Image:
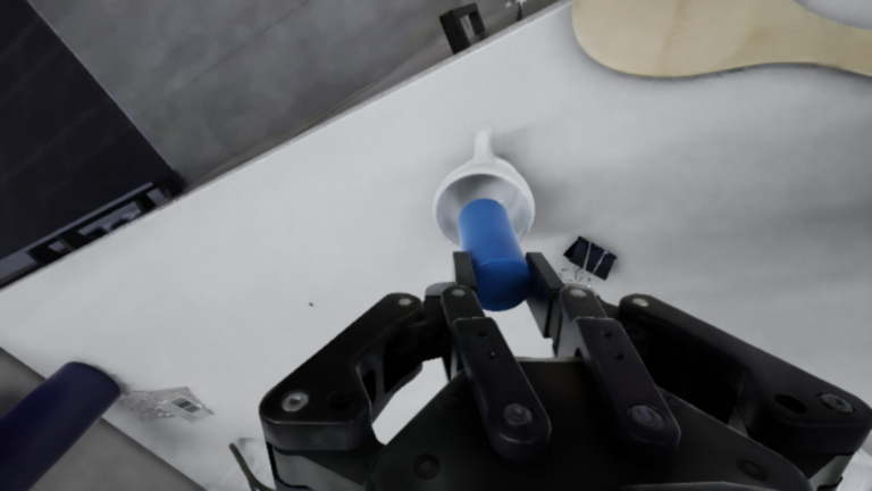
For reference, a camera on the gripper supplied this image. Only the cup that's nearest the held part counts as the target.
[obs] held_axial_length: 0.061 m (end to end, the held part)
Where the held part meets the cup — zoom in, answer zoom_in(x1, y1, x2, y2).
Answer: zoom_in(370, 90, 590, 310)
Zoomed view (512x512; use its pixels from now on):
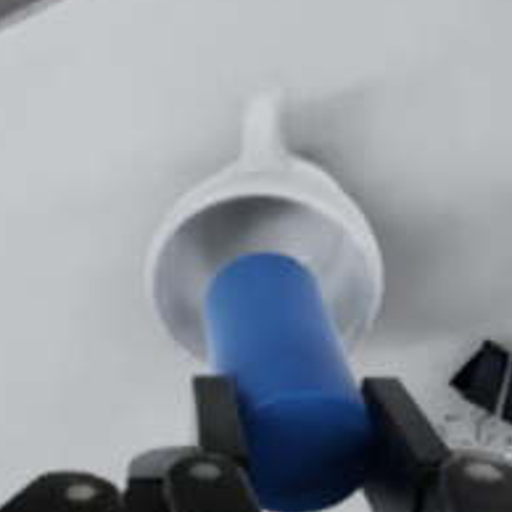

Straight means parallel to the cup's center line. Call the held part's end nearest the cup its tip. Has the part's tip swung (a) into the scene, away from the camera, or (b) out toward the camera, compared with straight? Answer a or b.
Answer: a

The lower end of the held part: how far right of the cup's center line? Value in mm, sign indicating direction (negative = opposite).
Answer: 1

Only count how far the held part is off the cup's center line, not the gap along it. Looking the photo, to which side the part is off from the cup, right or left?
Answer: Right

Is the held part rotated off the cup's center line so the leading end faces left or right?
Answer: left

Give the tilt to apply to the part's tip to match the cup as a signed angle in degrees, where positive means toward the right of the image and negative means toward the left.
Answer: +11°

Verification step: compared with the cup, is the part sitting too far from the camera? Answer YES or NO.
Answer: NO

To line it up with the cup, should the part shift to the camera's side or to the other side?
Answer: the other side
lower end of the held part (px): [262, 305]
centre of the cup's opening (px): [259, 295]
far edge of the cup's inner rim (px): [245, 380]
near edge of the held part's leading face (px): [270, 251]
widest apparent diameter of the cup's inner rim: 213 px
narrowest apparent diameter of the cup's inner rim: 183 px
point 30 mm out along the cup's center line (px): [248, 358]
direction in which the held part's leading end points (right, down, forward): [-0.01, -0.52, 0.85]
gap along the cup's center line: 15 mm
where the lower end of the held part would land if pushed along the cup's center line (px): [267, 276]
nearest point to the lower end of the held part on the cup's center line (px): [254, 325]
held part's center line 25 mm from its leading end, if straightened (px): [252, 362]
